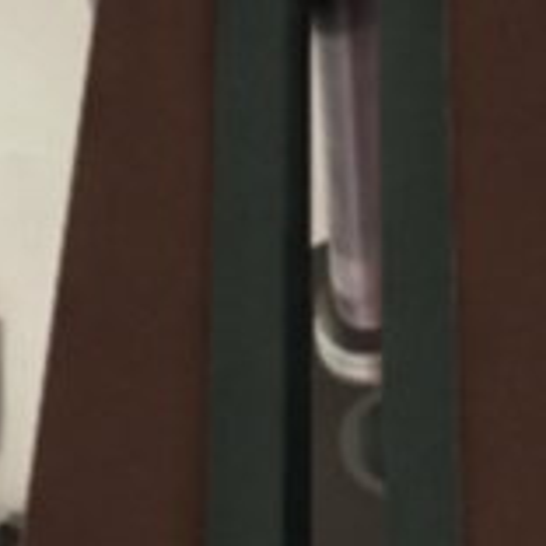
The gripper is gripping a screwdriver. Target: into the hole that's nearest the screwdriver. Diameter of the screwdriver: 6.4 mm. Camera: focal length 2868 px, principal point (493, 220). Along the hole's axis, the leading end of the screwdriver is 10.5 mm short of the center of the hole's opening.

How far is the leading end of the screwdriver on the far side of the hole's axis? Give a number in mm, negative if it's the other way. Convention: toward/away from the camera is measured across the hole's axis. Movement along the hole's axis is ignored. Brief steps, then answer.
Leading end at (368, 346), hole at (412, 439)
Gap along the axis ≈ 10.5 mm
Pushed straight in, it lands at (372, 441)
Its miss has a component of 0.8 px closer to the camera
Scale that way ≈ 12.36 px/mm
Offset = 0.8 / 12.36 = 0.1 mm
Answer: -0.1
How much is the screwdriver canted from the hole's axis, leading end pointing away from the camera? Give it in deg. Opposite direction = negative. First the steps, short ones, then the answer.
If it were straight, the screwdriver would be seen about 37° from end-on
It's seen about 28° from end-on
Its tail end leans 37 - 28 = 9° closer to the camera, so its leading end points farther from the camera
Answer: 9
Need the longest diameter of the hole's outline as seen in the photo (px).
118 px
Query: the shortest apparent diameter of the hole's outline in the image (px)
96 px
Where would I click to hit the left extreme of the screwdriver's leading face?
(317, 348)
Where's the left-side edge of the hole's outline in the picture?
(353, 441)
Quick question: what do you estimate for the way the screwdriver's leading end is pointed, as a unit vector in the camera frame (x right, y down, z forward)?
[-0.01, 0.50, 0.86]
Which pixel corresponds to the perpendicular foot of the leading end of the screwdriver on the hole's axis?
(409, 344)
